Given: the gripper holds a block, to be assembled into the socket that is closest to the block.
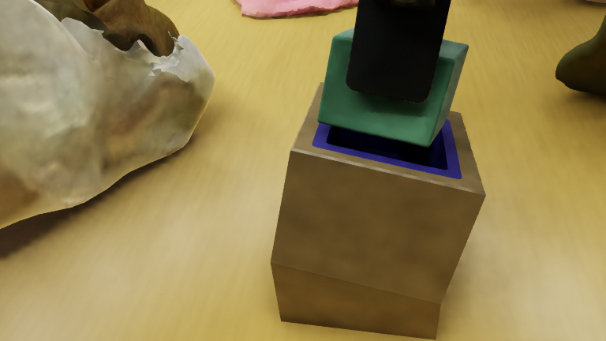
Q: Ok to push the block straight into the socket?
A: No. Tilt the block's rear end 3° to the right and 4° nearer to the camera, pivoting on its leading end. Roll it 14° anticlockwise, as seen from its rear end. Shift the block 1.7 mm to the right. Then guide it straight in.
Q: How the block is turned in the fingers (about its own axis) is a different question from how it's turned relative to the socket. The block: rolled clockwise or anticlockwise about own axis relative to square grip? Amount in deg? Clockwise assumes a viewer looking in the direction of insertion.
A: 8° clockwise
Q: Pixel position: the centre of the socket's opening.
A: (388, 131)
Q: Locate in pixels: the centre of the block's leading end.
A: (385, 121)
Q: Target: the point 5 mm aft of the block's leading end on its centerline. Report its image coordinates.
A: (388, 106)
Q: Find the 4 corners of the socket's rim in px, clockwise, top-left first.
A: (338, 98), (439, 121), (449, 171), (325, 143)
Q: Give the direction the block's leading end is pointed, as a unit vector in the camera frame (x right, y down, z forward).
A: [-0.14, 0.90, 0.42]
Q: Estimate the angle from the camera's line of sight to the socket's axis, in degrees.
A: 67
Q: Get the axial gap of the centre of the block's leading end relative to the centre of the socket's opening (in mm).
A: 3.0
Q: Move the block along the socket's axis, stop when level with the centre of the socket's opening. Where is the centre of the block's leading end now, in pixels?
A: (382, 130)
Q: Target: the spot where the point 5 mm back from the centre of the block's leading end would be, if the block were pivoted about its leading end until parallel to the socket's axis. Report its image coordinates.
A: (389, 107)
